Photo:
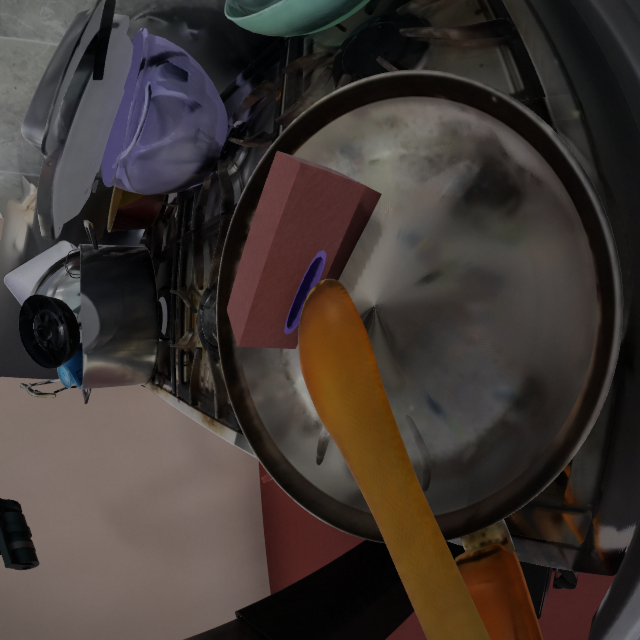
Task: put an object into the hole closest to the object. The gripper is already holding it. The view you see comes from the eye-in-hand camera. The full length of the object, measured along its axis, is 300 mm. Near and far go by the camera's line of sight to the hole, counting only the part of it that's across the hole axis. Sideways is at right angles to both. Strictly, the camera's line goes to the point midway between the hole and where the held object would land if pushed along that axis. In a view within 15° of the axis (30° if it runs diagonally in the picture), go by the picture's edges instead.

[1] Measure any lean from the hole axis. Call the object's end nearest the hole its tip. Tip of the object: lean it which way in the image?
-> Left
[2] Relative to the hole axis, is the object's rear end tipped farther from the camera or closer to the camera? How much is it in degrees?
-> closer, 9°
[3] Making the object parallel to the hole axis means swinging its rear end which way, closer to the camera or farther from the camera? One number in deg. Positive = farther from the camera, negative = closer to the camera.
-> 9
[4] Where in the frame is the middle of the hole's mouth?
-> [304, 294]
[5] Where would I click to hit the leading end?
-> [307, 301]
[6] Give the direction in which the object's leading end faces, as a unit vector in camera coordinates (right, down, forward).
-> [-0.25, -0.54, 0.81]
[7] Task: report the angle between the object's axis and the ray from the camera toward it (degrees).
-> 32°
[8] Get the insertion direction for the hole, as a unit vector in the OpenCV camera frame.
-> [-0.38, -0.58, 0.72]
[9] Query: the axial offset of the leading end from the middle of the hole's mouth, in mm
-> 3.2 mm
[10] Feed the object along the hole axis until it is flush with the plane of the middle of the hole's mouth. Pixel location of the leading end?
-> [305, 297]
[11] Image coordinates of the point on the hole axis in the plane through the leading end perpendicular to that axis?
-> [306, 298]
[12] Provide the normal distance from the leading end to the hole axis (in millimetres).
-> 1.8 mm
